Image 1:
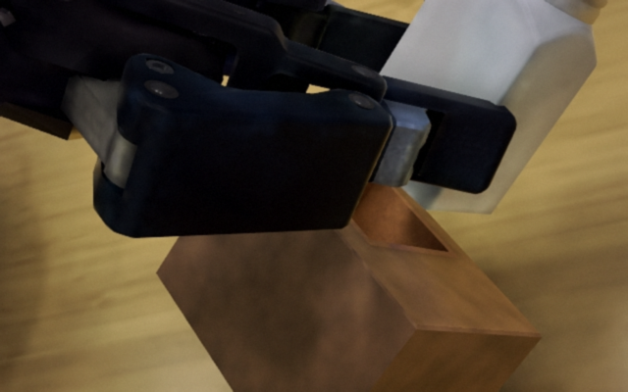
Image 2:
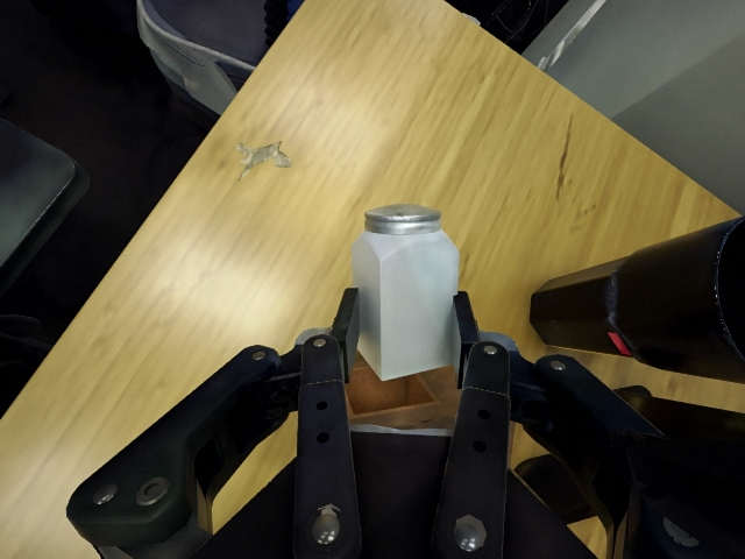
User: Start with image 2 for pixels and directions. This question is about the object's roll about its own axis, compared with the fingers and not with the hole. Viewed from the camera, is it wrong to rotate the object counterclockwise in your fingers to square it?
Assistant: Yes

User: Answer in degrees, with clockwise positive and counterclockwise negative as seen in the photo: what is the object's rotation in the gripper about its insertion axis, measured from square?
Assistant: -27°

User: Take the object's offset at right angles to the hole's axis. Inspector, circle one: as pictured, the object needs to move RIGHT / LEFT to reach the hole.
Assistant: Left

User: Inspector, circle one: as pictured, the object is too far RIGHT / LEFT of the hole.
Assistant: Right

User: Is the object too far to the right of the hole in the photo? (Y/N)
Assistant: Y

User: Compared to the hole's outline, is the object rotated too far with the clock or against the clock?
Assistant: against

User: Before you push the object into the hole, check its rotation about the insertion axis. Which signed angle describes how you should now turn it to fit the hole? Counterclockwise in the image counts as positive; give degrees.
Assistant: -6°

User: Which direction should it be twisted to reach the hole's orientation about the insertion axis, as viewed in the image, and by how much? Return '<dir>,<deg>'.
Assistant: clockwise,6
